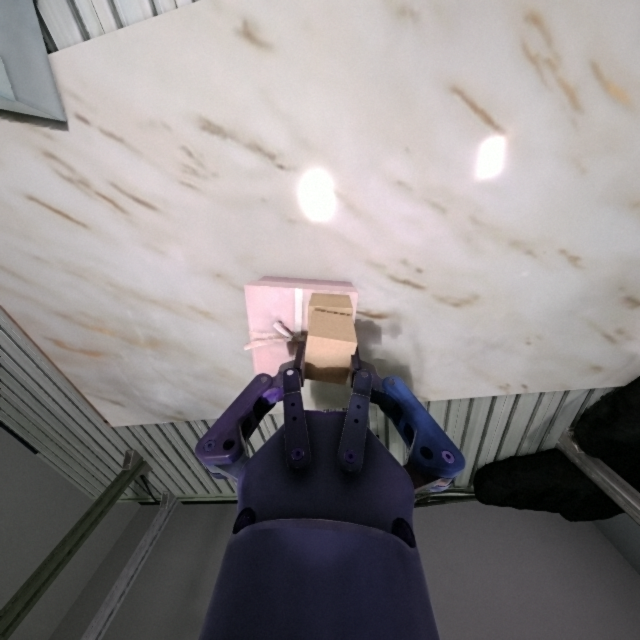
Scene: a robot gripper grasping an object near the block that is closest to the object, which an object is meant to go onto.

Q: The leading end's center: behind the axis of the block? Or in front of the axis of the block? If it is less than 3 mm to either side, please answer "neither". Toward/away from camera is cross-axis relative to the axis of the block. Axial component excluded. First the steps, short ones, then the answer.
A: Leading end at (328, 332), block at (328, 329)
Gap along the axis ≈ 6.5 mm
Pushed straight on, it lands at (328, 329)
Its miss has a component of 0.6 px away from the viewer
Scale that way ≈ 0.79 px/mm
Offset = 0.6 / 0.79 = 0.8 mm
Answer: neither
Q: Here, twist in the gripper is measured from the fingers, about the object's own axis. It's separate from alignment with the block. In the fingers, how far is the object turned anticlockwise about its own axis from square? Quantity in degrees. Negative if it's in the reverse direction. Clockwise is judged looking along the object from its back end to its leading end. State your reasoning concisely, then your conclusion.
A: Across its leading end, its midline runs from (309, 329) to (347, 335)
Square in the fingers, that would run from (309, 332) to (347, 332)
So it's rolled about 10° clockwise
Answer: -10
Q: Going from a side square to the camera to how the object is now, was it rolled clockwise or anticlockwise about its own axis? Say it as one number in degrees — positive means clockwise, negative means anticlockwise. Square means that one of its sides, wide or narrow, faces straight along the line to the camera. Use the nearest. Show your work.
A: Across its leading end, its midline runs from (309, 329) to (347, 335)
Square to the camera, that would run from (309, 331) to (347, 333)
So it's rolled about 8° clockwise
Answer: 8
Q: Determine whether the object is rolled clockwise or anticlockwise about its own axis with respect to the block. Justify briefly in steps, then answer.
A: Across its leading end, its midline runs from (309, 329) to (347, 335)
Matched to the block, that would run from (309, 331) to (347, 333)
So it's rolled about 6° clockwise
Answer: Clockwise
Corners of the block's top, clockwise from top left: (307, 305), (353, 308), (348, 350), (306, 347)
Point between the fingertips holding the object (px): (328, 347)
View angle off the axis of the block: 28 degrees
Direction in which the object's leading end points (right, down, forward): [0.06, -0.48, 0.88]
